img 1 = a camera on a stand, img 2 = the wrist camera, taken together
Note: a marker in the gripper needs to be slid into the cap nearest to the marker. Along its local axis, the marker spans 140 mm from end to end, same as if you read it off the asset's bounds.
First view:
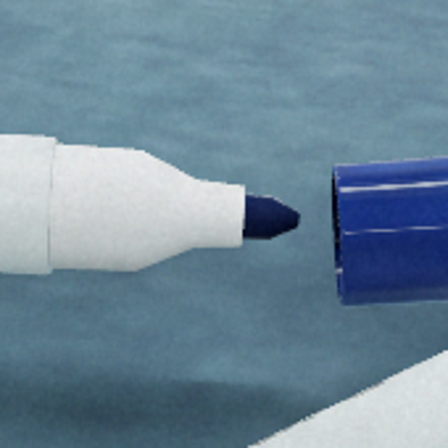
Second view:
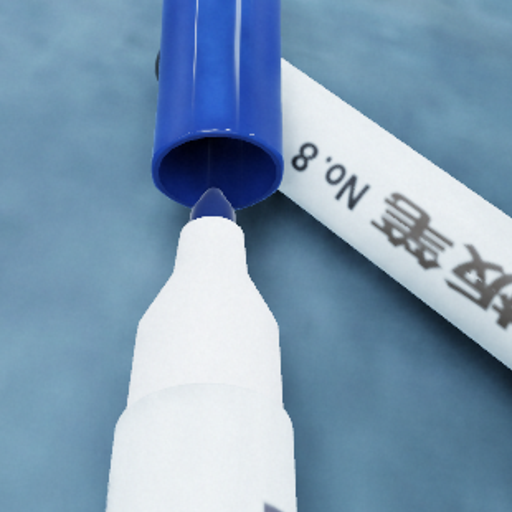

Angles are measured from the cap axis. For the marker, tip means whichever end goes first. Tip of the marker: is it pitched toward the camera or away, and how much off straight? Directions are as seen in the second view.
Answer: Away, 7°

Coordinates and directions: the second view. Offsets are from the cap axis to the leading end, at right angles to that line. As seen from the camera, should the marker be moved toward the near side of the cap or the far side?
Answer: far

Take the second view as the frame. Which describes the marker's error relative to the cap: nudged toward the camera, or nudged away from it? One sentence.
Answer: It's nudged toward the camera.
